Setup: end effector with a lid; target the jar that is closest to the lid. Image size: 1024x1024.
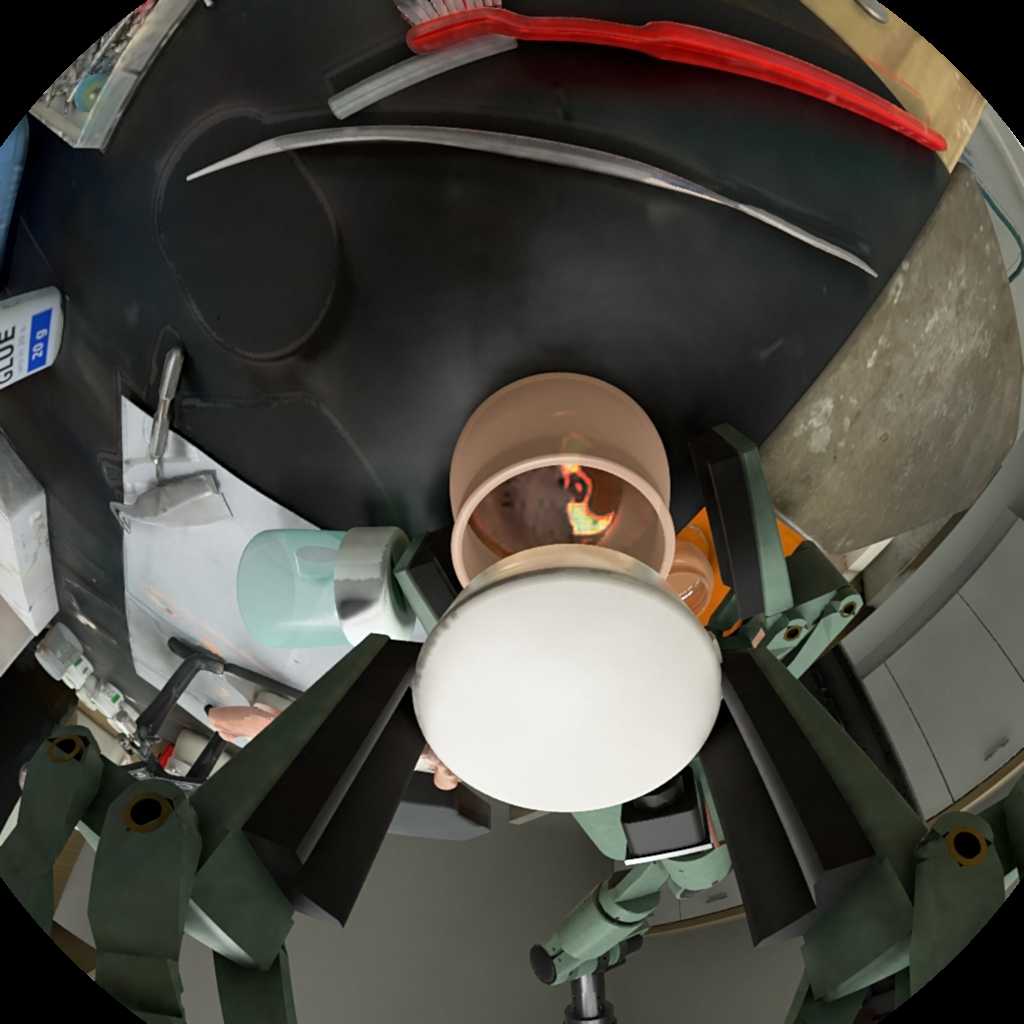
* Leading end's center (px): (567, 667)
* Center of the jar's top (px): (564, 560)
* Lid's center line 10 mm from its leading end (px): (567, 694)
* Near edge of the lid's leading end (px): (563, 542)
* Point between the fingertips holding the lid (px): (567, 685)
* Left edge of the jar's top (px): (451, 564)
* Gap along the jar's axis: 15.6 mm
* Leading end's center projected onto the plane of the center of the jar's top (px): (565, 617)
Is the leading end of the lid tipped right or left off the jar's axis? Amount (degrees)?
1 deg right
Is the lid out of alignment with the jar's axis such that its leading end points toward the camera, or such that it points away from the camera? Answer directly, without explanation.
Away
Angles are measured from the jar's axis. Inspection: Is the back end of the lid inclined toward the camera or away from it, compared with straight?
The back end is inclined 18° toward the camera.
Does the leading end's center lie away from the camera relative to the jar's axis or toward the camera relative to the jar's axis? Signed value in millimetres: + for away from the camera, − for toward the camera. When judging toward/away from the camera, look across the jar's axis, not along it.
17.4
